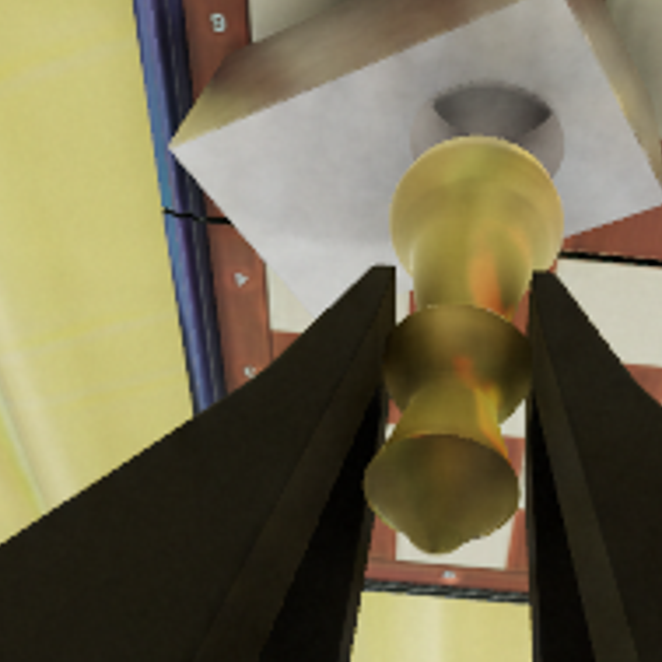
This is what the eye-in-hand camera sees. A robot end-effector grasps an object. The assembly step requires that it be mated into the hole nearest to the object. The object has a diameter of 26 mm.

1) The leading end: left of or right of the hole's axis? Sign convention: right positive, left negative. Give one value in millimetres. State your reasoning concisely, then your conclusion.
Leading end at (478, 203), hole at (487, 145)
Gap along the axis ≈ 17.2 mm
Pushed straight in, it lands at (485, 137)
Its miss has a component of 2.2 px left
Scale that way ≈ 5.83 px/mm
Offset = 2.2 / 5.83 = 0.4 mm
=> -0.4
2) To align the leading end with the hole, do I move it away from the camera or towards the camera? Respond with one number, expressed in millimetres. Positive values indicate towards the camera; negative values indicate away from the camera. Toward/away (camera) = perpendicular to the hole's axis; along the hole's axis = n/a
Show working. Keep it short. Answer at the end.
Leading end at (478, 203), hole at (487, 145)
Gap along the axis ≈ 17.2 mm
Pushed straight in, it lands at (485, 137)
Its miss has a component of 8.2 px towards the camera
Scale that way ≈ 4.71 px/mm
Offset = 8.2 / 4.71 = 1.7 mm
=> -1.7
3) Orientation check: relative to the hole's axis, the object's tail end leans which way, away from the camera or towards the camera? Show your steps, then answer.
If it were straight, the object would be seen about 41° from end-on
It's seen about 35° from end-on
Its tail end leans 41 - 35 = 6° towards the camera, so its leading end points away from the camera
=> towards
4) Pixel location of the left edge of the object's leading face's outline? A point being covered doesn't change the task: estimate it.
(398, 194)
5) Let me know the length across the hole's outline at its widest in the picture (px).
156
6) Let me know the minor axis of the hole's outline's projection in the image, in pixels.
125
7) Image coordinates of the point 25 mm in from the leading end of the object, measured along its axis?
(464, 315)
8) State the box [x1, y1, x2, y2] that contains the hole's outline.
[409, 79, 565, 205]
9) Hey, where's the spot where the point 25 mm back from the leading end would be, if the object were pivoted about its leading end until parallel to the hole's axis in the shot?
(465, 330)
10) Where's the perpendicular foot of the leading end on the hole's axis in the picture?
(480, 211)
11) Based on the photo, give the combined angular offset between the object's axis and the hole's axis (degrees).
6
